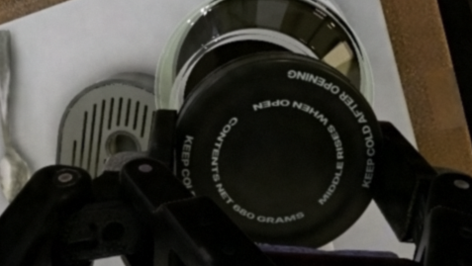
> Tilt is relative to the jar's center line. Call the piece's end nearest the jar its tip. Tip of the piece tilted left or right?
Left
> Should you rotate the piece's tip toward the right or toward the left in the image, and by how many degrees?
Toward the right, 14°
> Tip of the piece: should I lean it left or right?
Right.
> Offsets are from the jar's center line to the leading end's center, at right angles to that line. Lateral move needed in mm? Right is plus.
-10.2 mm
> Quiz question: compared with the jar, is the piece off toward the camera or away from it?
Away from it
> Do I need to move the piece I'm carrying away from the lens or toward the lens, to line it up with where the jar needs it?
I need to move it toward the lens.
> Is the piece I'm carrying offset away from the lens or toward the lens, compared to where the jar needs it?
It's offset away from the lens.
